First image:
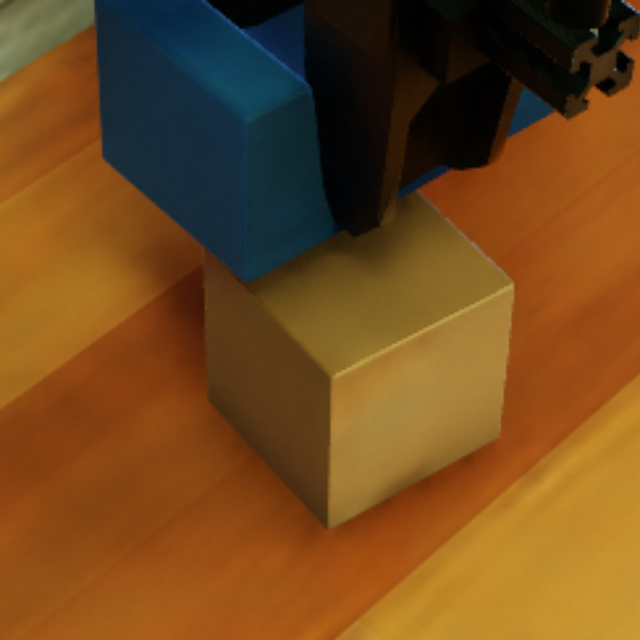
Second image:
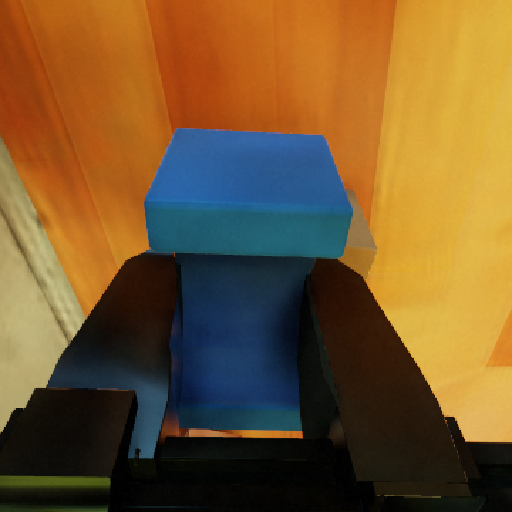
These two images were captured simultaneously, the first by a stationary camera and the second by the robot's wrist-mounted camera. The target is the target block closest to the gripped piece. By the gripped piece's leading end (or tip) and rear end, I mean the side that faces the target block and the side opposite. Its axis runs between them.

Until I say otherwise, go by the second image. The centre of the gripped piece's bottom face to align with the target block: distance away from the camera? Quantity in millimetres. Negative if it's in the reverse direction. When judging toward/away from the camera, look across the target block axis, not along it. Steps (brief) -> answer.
The second image: leading end at (245, 249), target block at (309, 286)
The first image: leading end at (349, 128), target block at (358, 262)
Let g be the gap along the axis, d the offset away from the second image's camera, and s the offset to the right in the second image
s ≈ -15.7 mm
In the second image it looks -10.7 mm out along the axis: 0.7 g + 0.71 d + 0.07 s = -10.7
In the first image it looks 17.7 mm out along the axis: 0.71 g - 0.54 d - 0.45 s = 17.7
Solving: g = 2.7 mm, d = -16.2 mm
Answer: +16.2
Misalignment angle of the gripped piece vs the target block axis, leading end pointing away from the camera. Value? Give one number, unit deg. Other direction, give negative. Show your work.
If it were straight, the gripped piece would be seen about 39° from end-on
It's seen about 38° from end-on
Its rear end leans 39 - 38 = 1° closer to the camera, so its leading end points farther from the camera
Answer: +1
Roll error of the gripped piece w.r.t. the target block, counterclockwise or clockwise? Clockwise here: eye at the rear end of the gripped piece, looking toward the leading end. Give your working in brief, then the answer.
Across its leading end, its midline runs from (183, 247) to (306, 252)
Matched to the target block, that would run from (183, 243) to (305, 256)
So it's rolled about 5° counterclockwise
Answer: Counterclockwise
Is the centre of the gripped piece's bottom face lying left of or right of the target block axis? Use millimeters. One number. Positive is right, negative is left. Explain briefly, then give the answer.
Leading end at (245, 249), target block at (309, 286)
Gap along the axis ≈ 2.8 mm
Pushed straight on, it lands at (245, 242)
Its miss has a component of 61.1 px left
Scale that way ≈ 3.89 px/mm
Offset = 61.1 / 3.89 = 15.7 mm
Answer: -15.7
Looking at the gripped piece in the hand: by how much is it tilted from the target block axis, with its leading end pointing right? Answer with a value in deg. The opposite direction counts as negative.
-1
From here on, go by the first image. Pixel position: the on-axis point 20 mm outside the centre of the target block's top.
(362, 145)
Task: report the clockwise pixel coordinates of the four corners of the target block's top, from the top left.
(197, 241), (384, 154), (519, 283), (330, 379)
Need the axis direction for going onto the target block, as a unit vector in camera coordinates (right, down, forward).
[-0.08, 0.64, 0.76]
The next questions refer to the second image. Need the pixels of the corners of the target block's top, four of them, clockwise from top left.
(264, 235), (380, 249), (347, 328), (248, 318)
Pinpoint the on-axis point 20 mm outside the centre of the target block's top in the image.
(319, 348)
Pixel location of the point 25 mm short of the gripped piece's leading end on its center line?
(243, 331)
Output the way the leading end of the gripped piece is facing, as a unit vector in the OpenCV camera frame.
[-0.01, -0.57, 0.83]
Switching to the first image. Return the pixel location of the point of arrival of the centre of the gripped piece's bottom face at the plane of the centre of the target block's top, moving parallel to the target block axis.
(348, 144)
